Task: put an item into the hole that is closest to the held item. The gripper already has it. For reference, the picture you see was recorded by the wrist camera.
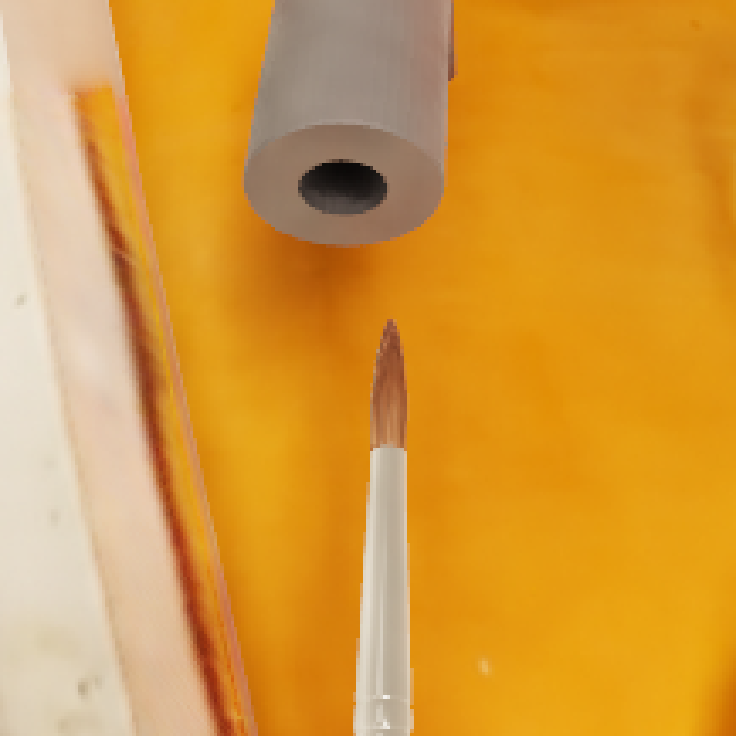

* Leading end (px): (391, 318)
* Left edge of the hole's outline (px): (298, 187)
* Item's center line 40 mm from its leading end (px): (384, 635)
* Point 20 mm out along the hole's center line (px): (330, 330)
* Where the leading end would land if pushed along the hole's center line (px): (393, 278)

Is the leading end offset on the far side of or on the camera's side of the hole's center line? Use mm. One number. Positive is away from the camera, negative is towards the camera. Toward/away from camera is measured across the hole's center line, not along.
15.8

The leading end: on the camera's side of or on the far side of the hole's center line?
Far side

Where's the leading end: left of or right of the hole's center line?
Right

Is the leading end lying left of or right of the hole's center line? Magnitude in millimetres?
Right, 6.1 mm

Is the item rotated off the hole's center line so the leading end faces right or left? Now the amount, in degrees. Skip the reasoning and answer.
Left, 1°

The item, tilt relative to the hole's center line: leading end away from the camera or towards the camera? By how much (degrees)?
Towards, 1°
